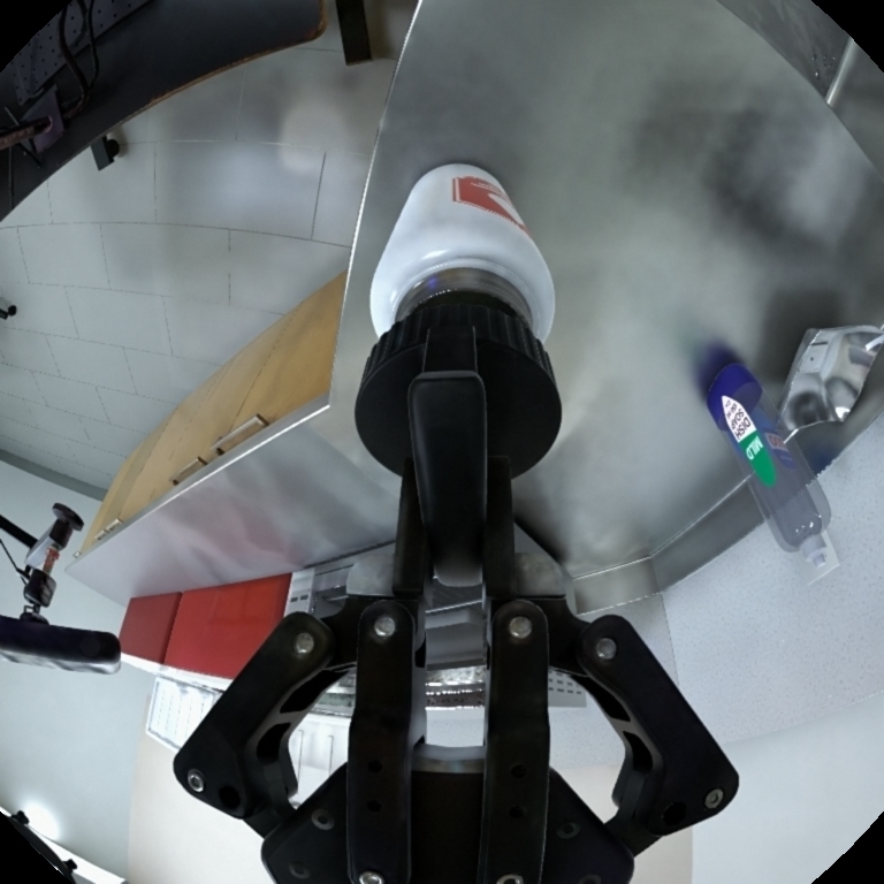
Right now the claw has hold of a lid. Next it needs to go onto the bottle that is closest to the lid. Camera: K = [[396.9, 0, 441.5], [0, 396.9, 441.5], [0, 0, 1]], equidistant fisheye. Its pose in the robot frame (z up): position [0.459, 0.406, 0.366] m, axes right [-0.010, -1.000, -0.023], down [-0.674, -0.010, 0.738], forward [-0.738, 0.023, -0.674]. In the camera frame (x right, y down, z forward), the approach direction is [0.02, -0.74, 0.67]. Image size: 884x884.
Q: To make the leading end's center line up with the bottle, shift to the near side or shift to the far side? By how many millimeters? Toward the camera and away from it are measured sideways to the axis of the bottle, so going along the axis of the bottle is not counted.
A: 0.1 mm to the near side
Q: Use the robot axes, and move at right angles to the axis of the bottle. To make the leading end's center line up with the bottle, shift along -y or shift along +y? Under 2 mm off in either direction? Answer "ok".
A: -y
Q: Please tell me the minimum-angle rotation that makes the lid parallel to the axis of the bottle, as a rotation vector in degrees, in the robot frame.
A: [0, -1, 0]
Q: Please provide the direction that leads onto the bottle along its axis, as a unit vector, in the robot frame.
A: [0.00, 0.00, -1.00]
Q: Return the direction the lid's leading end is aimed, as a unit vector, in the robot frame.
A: [-0.02, -0.01, -1.00]
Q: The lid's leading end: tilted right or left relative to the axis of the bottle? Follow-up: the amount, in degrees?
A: 0.4° right
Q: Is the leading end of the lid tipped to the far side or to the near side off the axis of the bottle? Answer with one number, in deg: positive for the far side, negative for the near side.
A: 1.2
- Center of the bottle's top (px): (464, 350)
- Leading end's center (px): (458, 388)
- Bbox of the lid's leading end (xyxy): [364, 302, 552, 451]
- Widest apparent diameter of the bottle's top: 139 px
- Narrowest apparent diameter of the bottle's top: 113 px
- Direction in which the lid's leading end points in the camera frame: [0.03, -0.72, 0.69]
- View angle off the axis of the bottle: 34.5°
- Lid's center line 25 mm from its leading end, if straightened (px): (459, 438)
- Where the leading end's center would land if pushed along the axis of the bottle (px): (457, 351)
